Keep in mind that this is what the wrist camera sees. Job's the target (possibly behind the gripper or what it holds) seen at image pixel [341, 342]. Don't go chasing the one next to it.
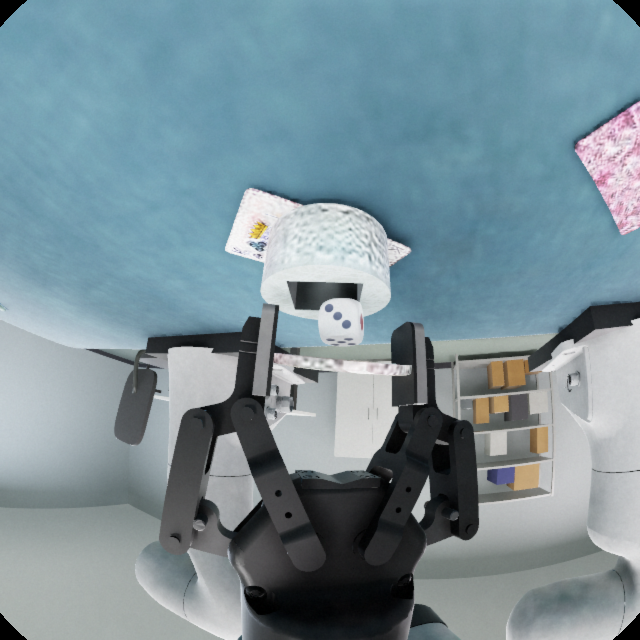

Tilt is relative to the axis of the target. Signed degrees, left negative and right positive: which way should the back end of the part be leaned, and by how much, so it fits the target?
+4°

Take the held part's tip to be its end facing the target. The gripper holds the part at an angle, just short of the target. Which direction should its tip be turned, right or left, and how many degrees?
Left, 4 degrees

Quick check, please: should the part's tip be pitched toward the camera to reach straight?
No
